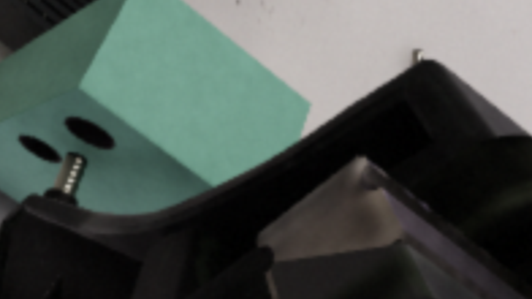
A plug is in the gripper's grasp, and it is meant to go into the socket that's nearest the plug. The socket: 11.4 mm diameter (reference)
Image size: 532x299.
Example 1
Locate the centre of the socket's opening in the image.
[89, 133]
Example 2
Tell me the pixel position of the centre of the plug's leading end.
[77, 157]
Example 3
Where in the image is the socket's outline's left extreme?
[67, 121]
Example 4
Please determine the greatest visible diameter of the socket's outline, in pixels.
50 px
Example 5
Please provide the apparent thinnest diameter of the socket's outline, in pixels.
18 px
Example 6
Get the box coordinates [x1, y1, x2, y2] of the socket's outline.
[67, 118, 111, 147]
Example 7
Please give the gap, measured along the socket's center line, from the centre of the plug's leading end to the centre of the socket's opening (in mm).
3.1 mm
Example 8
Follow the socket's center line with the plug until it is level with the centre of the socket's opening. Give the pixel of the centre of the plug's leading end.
[83, 146]
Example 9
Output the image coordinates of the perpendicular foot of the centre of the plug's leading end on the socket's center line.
[83, 144]
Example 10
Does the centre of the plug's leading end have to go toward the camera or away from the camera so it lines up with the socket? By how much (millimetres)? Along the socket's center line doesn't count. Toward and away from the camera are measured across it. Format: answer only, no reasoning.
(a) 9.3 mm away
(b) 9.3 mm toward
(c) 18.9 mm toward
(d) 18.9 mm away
b
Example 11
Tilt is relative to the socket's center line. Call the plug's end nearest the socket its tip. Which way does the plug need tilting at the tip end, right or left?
Right
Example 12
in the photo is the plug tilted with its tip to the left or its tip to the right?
left
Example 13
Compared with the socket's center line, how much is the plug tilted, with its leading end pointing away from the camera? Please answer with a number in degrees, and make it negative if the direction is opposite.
+2
